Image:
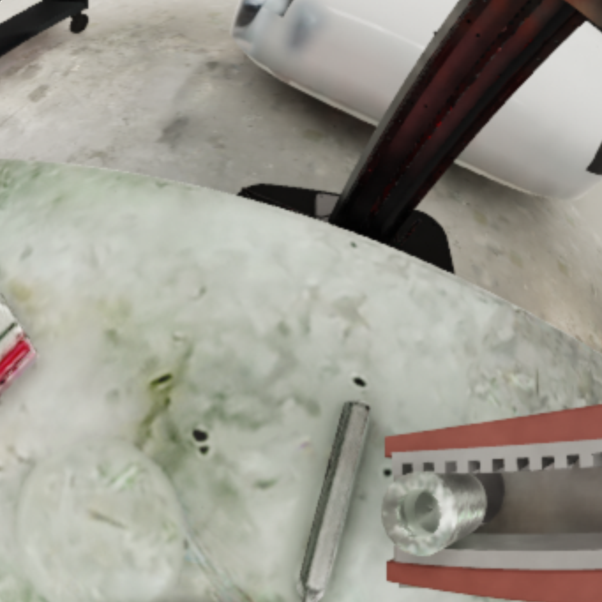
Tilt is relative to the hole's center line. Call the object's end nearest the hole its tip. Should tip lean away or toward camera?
toward
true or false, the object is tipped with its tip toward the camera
false
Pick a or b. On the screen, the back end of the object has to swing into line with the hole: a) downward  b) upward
b
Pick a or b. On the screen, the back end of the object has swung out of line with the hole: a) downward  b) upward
a
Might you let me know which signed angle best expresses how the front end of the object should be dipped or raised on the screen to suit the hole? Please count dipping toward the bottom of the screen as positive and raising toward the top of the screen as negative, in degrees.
+4.7°
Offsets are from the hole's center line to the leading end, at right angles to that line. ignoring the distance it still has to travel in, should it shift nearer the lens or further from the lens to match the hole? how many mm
further from the lens, 3 mm
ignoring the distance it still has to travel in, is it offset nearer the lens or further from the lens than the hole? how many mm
nearer the lens, 3 mm
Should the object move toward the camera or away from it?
away
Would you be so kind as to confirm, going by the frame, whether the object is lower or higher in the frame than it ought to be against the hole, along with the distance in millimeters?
Lower, 3 mm
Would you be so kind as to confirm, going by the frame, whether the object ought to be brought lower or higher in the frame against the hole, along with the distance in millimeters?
Higher, 3 mm
